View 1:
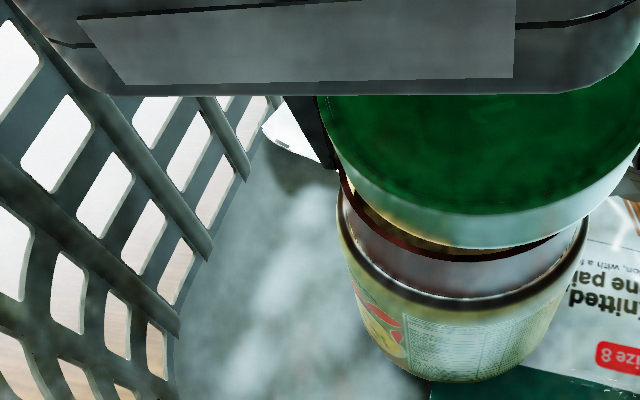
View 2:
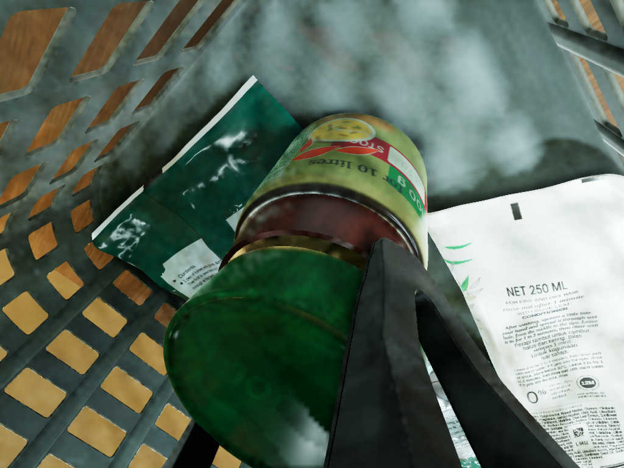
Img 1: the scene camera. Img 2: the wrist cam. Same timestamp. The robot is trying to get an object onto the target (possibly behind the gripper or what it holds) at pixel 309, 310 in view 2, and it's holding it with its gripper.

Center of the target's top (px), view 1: (461, 152)
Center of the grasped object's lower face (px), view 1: (478, 111)
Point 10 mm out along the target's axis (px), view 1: (463, 124)
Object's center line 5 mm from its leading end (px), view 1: (478, 99)
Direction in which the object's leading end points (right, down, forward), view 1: [0.23, 0.40, 0.89]
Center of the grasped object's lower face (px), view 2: (307, 348)
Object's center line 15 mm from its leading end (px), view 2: (286, 389)
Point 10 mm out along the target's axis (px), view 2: (300, 337)
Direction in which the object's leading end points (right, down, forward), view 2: [0.34, -0.45, 0.83]
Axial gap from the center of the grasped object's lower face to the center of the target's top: 9.1 mm
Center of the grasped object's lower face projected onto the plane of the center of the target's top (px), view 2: (314, 323)
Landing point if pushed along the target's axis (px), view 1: (475, 137)
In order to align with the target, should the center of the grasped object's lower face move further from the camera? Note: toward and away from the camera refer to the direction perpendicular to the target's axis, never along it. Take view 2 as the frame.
No
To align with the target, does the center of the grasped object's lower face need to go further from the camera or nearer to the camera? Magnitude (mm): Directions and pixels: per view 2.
5.0 mm nearer
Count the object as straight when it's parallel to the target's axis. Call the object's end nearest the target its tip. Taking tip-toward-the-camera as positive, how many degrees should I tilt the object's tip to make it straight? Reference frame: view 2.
7 degrees
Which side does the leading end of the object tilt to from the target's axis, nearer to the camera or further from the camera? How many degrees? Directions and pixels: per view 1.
10° further
